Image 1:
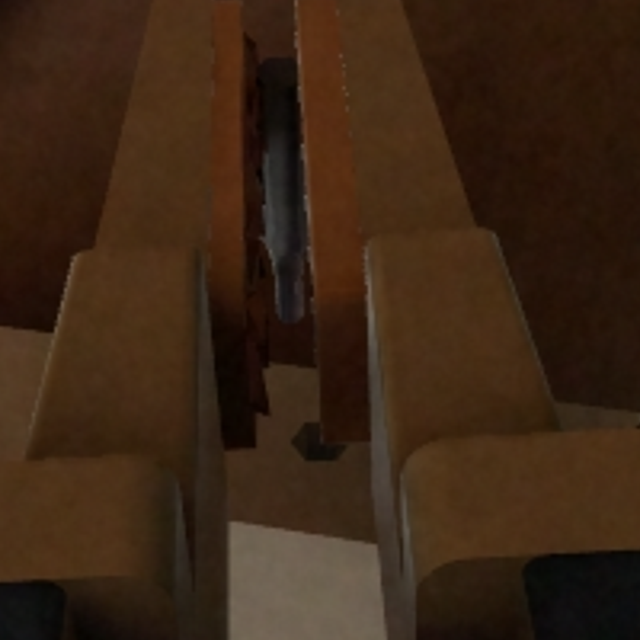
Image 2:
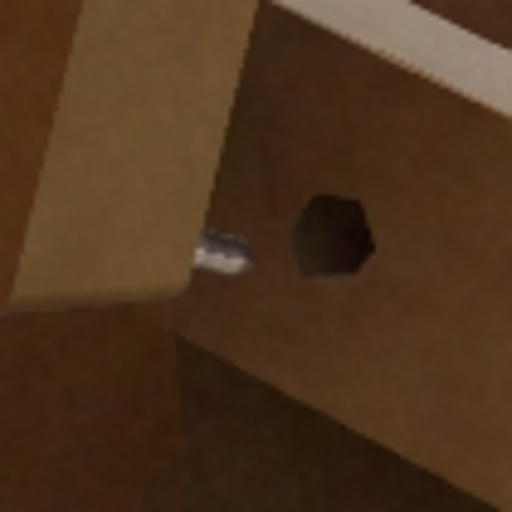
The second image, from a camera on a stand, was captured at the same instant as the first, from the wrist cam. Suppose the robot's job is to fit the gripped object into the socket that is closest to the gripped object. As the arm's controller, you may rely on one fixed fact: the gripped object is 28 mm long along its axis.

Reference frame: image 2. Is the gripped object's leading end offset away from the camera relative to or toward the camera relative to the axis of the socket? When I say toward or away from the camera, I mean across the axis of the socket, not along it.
Toward

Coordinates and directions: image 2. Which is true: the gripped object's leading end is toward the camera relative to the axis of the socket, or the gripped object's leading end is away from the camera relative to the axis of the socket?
Toward

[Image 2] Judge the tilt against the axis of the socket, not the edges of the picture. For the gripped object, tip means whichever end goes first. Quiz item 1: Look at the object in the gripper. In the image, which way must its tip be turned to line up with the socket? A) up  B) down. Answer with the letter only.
A

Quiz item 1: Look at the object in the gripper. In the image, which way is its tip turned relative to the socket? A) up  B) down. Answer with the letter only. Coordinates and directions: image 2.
B

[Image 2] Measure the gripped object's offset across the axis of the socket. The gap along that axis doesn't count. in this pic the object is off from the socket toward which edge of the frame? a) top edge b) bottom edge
b

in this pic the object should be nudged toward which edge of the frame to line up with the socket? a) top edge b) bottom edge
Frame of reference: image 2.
a
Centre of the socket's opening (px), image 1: (320, 440)
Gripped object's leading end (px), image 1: (290, 317)
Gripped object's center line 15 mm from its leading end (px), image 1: (285, 195)
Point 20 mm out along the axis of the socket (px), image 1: (311, 277)
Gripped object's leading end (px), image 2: (237, 259)
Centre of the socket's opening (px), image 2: (331, 239)
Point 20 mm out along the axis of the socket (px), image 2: (157, 244)
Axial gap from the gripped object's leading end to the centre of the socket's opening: 15.1 mm
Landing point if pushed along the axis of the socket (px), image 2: (361, 253)
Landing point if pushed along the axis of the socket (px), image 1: (299, 438)
